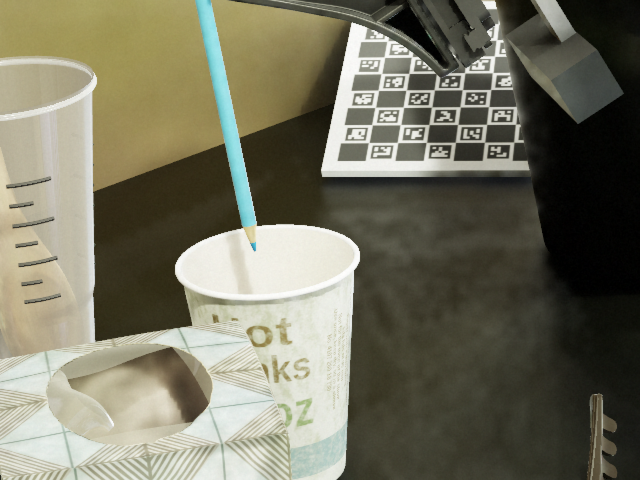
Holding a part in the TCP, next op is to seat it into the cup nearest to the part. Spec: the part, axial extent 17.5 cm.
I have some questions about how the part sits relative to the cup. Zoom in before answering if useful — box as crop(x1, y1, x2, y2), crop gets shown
crop(30, 110, 400, 480)
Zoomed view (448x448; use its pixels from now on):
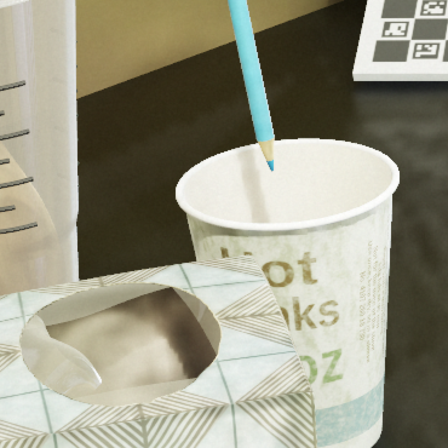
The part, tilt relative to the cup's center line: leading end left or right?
Right
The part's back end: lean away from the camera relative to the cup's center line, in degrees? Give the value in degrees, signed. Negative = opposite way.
0
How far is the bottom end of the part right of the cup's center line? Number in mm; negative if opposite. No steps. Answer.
-5.6
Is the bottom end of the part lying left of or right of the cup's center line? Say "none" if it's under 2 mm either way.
Left
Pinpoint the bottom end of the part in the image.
x=272, y=171
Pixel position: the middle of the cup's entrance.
x=287, y=180
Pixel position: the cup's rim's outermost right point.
x=392, y=170
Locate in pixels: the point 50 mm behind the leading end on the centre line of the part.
x=248, y=54
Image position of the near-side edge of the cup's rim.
x=291, y=222
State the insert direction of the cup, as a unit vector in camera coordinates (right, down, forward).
[0.07, 0.92, 0.38]
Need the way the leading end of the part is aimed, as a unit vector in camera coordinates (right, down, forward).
[0.18, 0.91, 0.37]
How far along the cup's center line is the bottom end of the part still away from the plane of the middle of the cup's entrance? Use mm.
4.7 mm
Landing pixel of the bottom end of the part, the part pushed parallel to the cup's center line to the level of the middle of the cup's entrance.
x=273, y=182
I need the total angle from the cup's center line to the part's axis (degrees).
6°
